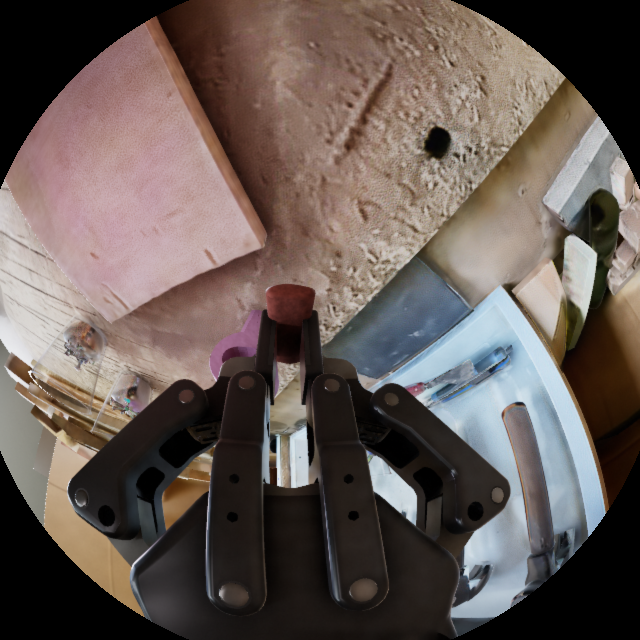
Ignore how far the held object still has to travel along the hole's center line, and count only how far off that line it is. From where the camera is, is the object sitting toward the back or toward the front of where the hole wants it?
front
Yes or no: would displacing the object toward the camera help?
No
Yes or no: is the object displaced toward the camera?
Yes
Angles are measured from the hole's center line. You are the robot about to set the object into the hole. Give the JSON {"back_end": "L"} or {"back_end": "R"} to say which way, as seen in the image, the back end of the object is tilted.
{"back_end": "R"}
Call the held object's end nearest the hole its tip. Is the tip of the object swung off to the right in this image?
No.
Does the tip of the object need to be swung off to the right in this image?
Yes.
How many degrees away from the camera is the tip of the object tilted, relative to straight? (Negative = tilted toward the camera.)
-4.7°
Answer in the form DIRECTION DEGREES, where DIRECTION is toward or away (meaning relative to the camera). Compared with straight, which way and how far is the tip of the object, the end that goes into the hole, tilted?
toward 4.7
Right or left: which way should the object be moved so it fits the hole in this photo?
left
